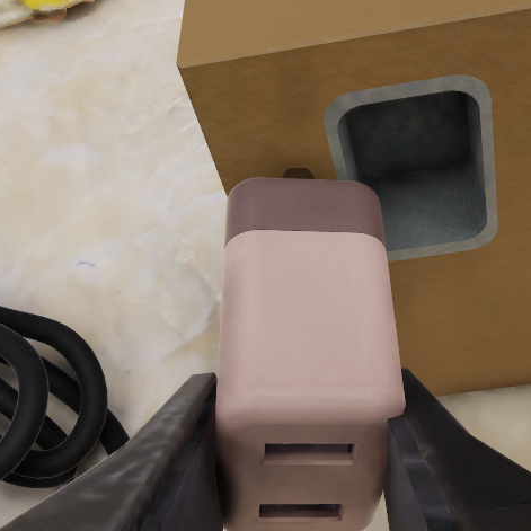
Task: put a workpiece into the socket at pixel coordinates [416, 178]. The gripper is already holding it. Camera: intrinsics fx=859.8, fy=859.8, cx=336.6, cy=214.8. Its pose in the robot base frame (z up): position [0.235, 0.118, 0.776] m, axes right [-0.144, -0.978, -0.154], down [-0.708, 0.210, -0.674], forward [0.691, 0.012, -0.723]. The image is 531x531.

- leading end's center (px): [295, 193]
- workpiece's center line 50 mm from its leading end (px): [302, 414]
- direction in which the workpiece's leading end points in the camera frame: [-0.05, -0.71, 0.70]
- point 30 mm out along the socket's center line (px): [435, 296]
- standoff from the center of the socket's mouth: 2.8 mm
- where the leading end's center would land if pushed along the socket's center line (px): [295, 183]
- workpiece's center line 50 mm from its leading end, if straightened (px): [300, 417]
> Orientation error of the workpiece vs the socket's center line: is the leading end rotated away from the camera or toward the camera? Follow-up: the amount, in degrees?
away, 1°
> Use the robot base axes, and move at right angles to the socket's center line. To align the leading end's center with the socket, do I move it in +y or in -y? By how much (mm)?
-y, 24.0 mm
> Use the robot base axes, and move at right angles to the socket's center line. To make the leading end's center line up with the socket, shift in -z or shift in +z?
-z
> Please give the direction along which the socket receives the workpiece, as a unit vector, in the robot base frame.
[1.00, -0.10, 0.00]
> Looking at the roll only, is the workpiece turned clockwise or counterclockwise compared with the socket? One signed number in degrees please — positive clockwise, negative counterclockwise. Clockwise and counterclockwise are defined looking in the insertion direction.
+16
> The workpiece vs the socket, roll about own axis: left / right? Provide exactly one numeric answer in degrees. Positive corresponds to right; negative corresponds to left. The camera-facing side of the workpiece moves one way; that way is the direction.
+16
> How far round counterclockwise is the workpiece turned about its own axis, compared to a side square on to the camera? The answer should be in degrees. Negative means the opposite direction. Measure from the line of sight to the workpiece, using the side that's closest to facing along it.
-5
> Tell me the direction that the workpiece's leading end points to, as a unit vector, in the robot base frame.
[1.00, -0.09, -0.01]
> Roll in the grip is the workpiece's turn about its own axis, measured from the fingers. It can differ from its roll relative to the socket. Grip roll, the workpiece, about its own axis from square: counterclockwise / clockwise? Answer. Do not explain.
clockwise
